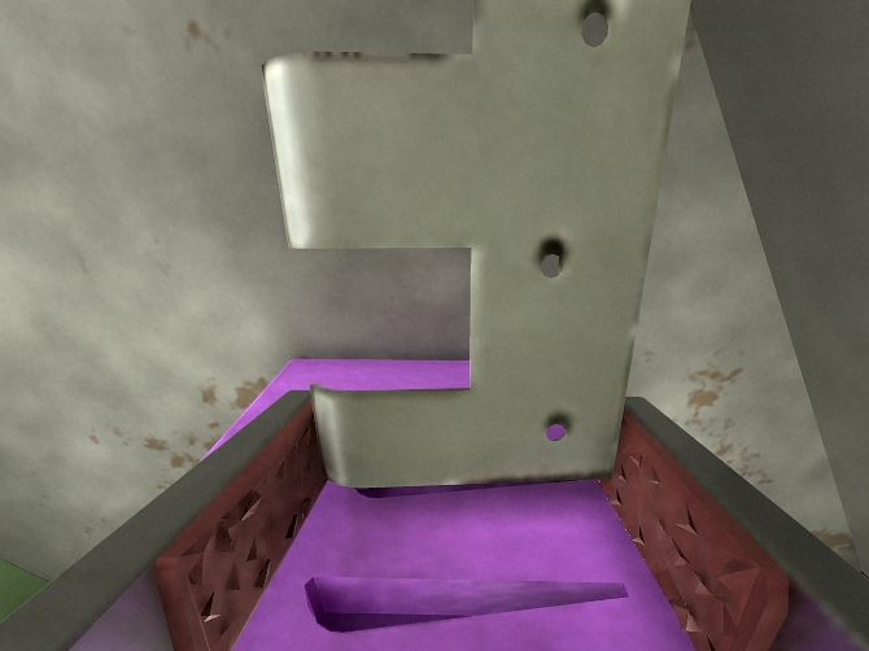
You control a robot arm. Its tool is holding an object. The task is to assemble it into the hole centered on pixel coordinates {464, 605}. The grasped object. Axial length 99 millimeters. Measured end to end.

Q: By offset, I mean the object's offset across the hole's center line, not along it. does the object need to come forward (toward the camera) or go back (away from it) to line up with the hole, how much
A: forward, 12.6 mm

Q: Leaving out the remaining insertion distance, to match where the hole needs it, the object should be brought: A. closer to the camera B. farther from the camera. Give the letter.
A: A

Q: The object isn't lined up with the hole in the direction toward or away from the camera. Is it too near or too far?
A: Too far

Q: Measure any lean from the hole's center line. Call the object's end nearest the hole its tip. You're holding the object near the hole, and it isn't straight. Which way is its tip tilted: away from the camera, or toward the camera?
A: toward

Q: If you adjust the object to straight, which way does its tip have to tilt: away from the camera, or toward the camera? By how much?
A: Away from the camera, 10 degrees

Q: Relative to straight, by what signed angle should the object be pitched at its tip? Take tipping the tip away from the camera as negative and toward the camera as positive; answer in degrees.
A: -10°
